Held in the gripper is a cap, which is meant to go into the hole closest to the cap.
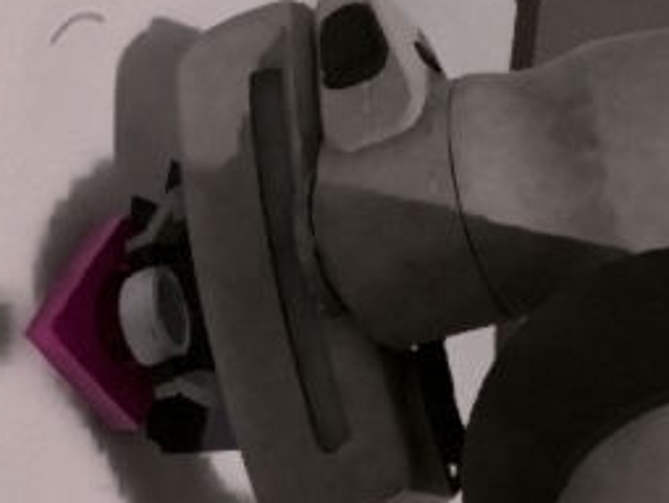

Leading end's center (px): [136, 322]
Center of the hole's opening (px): [128, 314]
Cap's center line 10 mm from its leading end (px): [155, 315]
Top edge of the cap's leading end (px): [127, 279]
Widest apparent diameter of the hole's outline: 100 px
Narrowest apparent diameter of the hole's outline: 67 px
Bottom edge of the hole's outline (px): [133, 364]
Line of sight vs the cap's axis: 66°
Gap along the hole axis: 8 mm
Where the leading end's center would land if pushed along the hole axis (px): [126, 324]

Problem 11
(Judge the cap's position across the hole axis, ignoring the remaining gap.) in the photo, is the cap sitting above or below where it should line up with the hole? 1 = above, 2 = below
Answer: 2

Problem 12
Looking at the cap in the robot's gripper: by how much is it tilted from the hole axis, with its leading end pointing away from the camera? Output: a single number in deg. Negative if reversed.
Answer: -25

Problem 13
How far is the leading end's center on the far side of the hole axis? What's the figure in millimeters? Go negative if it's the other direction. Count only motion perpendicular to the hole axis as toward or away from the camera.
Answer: -2

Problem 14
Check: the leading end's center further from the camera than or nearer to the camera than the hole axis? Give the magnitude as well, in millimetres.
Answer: 2 mm nearer

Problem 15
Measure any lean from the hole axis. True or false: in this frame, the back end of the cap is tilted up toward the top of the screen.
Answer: True
